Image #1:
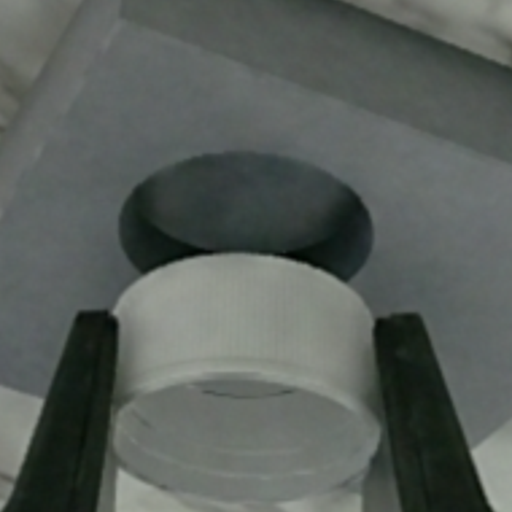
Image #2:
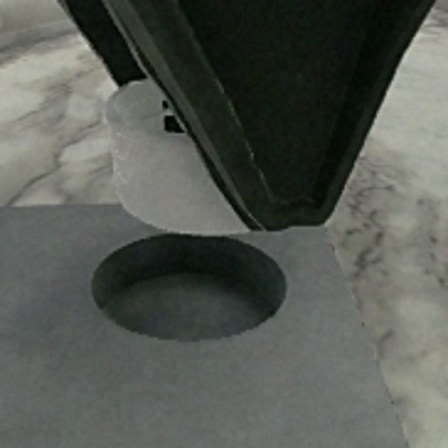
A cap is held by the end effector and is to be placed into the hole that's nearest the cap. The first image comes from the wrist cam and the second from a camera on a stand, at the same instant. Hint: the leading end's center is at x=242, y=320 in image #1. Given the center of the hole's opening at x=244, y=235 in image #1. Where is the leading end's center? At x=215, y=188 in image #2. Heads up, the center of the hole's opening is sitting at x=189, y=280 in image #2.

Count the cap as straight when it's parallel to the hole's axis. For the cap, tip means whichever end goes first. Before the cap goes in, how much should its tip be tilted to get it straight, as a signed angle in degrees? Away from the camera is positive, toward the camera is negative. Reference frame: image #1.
+4°
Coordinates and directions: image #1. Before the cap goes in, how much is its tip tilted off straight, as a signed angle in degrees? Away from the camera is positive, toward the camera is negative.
-4°
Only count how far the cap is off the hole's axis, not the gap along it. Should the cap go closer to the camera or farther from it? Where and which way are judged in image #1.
Farther
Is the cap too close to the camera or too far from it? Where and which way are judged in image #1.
Too close
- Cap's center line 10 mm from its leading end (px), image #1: x=240, y=401
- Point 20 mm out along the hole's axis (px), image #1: x=241, y=376
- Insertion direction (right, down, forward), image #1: [0.07, -0.68, 0.73]
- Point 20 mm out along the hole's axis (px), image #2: x=191, y=166
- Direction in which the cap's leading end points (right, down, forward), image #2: [-0.03, 0.74, 0.67]
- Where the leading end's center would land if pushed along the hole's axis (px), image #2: x=212, y=273
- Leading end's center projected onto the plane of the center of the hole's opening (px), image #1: x=245, y=214
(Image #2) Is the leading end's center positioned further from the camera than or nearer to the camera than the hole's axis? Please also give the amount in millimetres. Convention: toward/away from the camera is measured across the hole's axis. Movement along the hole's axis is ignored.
Further, 2.1 mm
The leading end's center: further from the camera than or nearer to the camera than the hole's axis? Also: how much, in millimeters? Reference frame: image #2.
Further, 2.1 mm
